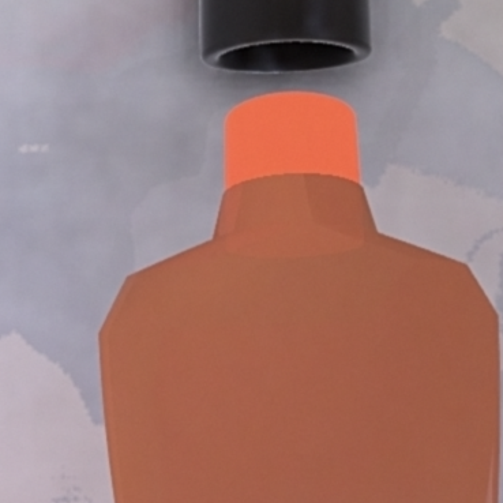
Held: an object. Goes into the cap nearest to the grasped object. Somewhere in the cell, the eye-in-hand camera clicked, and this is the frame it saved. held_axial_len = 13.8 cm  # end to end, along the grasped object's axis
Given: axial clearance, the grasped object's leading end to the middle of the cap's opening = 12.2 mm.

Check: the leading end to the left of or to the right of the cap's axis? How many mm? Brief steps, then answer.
Leading end at (290, 121), cap at (286, 58)
Gap along the axis ≈ 12.2 mm
Pushed straight in, it lands at (288, 55)
Its miss has a component of 1.5 px right
Scale that way ≈ 5.62 px/mm
Offset = 1.5 / 5.62 = 0.3 mm
So: 0.3 mm right
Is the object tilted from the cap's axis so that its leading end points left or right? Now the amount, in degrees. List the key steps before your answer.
Leading end at (290, 121)
50 mm back along its center line: (303, 408)
If it were straight, that would be at (301, 380)
The difference has a component of 0.2 px right
At about 5.43 px/mm, that's 0.2 / 5.43 = 0.0 mm
Its rear end leans asin(0.0 / 50) = 0° that way
So: 0°
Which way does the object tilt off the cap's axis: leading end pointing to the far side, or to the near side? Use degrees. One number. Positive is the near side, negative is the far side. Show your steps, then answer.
If it were straight, the object would be seen about 85° from end-on
It's seen about 65° from end-on
Its rear end leans 85 - 65 = 20° to the near side, so its leading end points to the far side
So: -20
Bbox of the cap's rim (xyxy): [218, 42, 355, 71]
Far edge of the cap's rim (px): (287, 70)
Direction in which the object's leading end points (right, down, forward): [-0.05, -1.00, -0.02]
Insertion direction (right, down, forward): [-0.03, -0.93, -0.36]
